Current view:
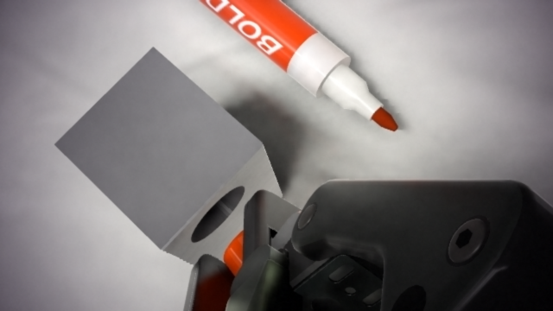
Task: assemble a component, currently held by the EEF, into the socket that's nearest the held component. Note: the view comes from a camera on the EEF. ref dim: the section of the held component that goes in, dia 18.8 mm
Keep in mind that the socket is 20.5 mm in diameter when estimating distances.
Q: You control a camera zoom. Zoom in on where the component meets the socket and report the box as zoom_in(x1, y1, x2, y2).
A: zoom_in(140, 130, 300, 290)
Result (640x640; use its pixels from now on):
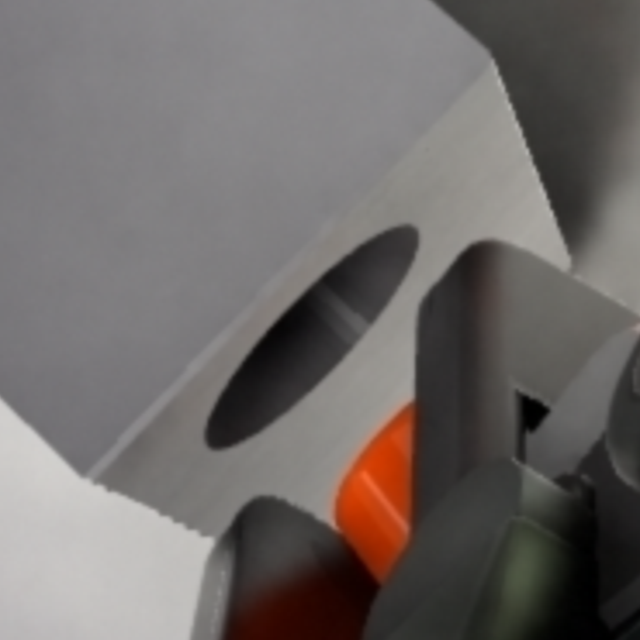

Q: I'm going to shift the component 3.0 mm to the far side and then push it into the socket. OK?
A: Not yet. Tilt the component's rear end 5 degrees toward the top of the picture and 8 degrees to the far side, pivoting on its leading end. Then make that move, and slide it straight in.
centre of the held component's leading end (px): (429, 440)
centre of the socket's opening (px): (314, 338)
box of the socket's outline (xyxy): [205, 224, 419, 449]
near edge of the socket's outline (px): (285, 311)
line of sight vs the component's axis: 71 degrees
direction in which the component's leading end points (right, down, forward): [-0.65, -0.65, 0.39]

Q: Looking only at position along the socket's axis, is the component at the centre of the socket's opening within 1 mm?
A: no
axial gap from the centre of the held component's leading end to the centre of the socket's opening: 11.3 mm
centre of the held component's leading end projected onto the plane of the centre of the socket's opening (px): (308, 327)
